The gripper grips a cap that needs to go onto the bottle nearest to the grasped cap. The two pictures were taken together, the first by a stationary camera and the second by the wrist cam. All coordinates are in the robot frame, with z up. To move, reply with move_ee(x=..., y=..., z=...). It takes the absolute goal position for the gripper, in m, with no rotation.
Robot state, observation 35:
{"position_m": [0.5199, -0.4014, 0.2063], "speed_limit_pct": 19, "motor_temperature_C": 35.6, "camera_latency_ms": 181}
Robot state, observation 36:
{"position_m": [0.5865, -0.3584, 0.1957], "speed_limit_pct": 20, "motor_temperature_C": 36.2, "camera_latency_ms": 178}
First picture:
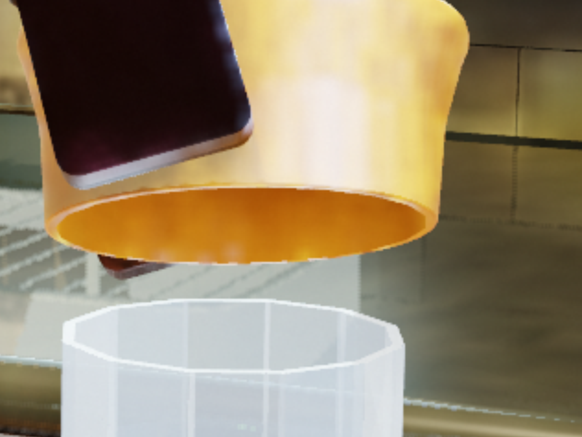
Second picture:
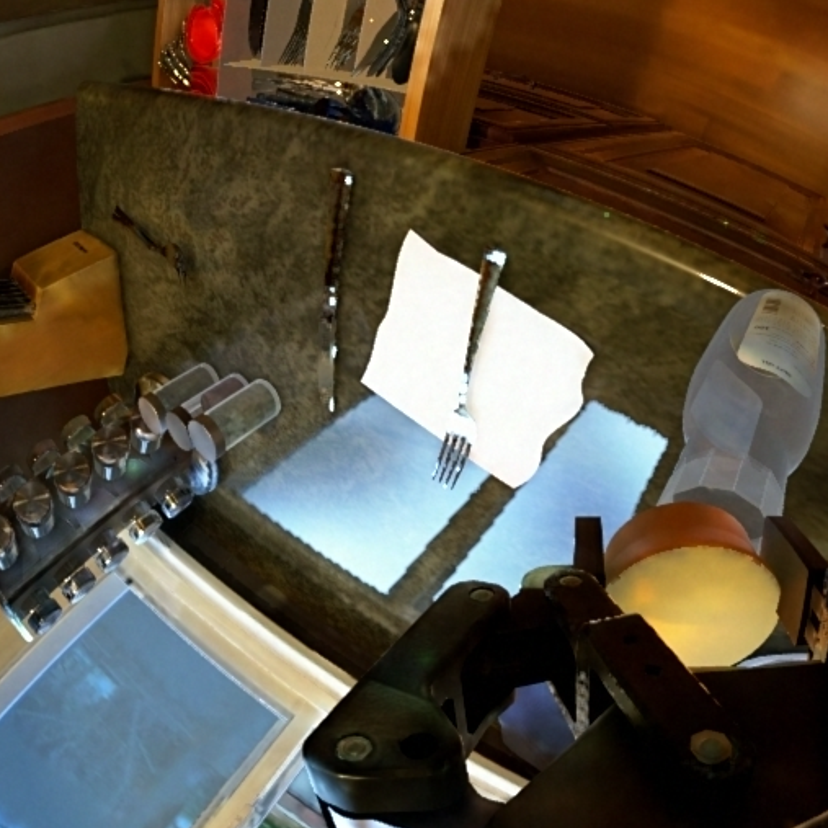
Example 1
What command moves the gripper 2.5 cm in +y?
move_ee(x=0.5865, y=-0.3334, z=0.1957)
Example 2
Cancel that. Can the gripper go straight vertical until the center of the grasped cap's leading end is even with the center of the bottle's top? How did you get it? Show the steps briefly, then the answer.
Now at [0.5865, -0.3584, 0.1957]
Move by [0.0000, 0.0000, -0.0142]
x: 0.5865 + 0.0000 = 0.5865
y: -0.3584 + 0.0000 = -0.3584
z: 0.1957 - 0.0142 = 0.1815
Answer: move_ee(x=0.5865, y=-0.3584, z=0.1815)
